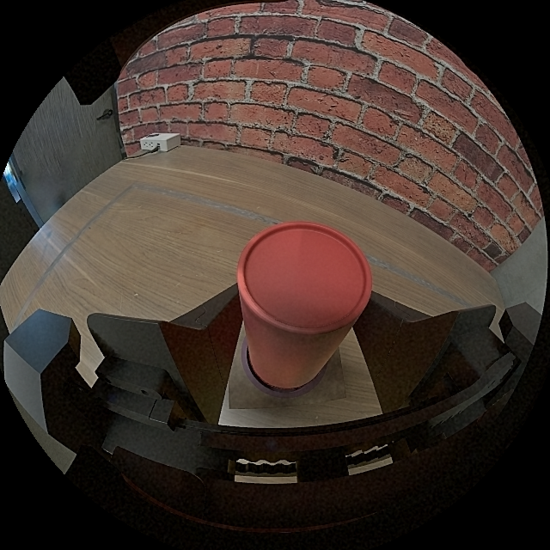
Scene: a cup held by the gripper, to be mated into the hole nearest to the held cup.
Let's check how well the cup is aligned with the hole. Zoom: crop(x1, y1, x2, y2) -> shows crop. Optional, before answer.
crop(200, 220, 430, 450)
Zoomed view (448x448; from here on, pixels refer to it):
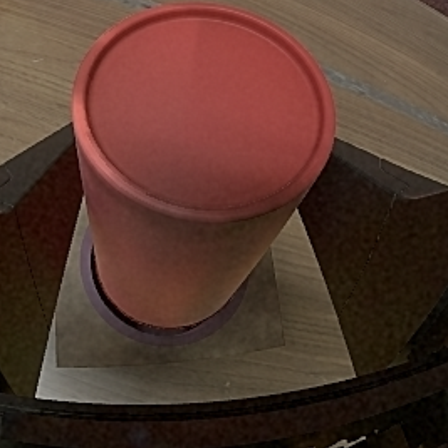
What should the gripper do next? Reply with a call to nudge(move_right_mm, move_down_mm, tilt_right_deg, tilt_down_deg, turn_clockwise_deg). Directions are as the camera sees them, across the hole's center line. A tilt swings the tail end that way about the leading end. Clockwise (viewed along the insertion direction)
nudge(0.7, 0.6, 9, 0, 0)
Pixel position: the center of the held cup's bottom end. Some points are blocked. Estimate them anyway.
(170, 256)
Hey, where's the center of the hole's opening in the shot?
(168, 260)
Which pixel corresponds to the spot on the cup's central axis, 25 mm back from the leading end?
(173, 244)
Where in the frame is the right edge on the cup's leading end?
(243, 253)
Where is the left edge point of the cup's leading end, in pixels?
(95, 256)
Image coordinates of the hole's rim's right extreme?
(240, 260)
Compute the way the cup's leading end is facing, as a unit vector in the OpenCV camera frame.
[0.00, 0.57, 0.82]
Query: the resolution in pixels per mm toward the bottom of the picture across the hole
1.8
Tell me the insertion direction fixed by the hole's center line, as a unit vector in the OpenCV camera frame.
[-0.16, 0.56, 0.81]
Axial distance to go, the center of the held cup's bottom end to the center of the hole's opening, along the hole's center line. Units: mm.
Unclear at this size: about 0 to 15 mm. A closer look would help.
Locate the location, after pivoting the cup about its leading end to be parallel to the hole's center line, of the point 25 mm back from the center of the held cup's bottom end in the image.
(182, 244)
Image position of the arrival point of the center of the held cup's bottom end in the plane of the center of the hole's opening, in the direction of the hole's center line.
(167, 259)
